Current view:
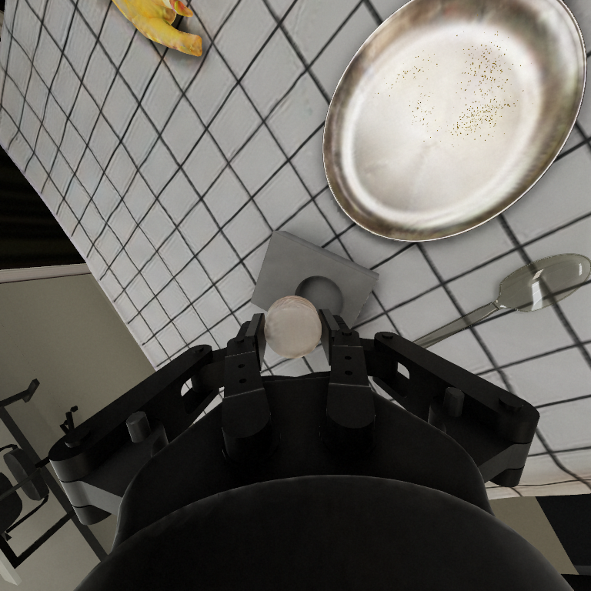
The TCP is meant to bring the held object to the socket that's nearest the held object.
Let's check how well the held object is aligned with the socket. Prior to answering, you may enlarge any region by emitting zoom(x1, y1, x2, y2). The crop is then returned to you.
zoom(230, 250, 360, 380)
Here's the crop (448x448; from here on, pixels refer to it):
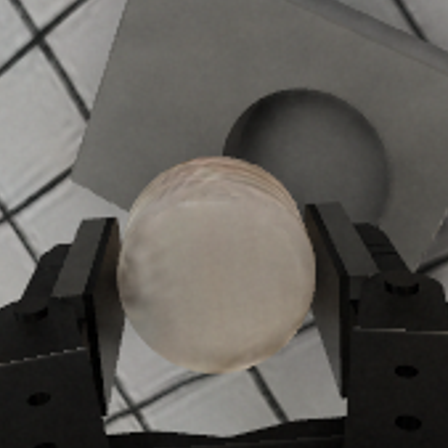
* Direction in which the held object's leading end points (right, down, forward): [-0.04, -0.29, 0.96]
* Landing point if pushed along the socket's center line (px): (262, 199)
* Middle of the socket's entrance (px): (302, 177)
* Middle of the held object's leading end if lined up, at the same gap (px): (260, 220)
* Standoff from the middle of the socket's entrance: 31.0 mm
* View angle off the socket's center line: 23.4°
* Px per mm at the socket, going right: 4.1

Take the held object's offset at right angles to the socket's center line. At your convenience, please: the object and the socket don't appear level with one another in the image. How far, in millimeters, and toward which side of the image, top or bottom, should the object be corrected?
Toward the top, 6.9 mm

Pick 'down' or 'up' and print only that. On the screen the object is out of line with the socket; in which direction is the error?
down
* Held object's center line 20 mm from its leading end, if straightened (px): (173, 283)
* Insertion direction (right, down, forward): [0.37, -0.26, 0.89]
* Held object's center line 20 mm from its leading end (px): (217, 288)
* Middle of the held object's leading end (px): (214, 245)
